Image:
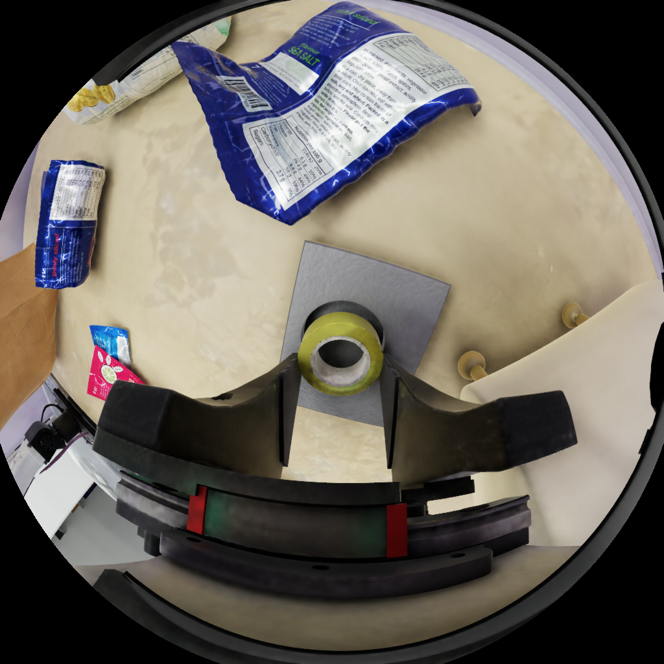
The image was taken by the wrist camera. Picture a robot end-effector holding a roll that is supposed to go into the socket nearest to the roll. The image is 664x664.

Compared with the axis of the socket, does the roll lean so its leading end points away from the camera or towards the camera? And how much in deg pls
Towards, 3°
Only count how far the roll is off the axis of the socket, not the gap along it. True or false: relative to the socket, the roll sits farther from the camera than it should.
True
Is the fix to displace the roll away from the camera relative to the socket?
No
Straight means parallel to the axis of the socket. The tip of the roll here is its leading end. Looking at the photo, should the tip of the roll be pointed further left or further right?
It should be pointed further right.
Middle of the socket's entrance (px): (342, 341)
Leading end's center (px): (341, 348)
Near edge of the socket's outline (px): (349, 301)
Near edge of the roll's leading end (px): (347, 312)
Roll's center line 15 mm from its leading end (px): (340, 361)
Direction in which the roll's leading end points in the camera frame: [0.05, -0.42, 0.91]
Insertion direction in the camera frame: [0.11, -0.37, 0.92]
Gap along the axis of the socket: 3 mm
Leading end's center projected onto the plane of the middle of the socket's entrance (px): (341, 346)
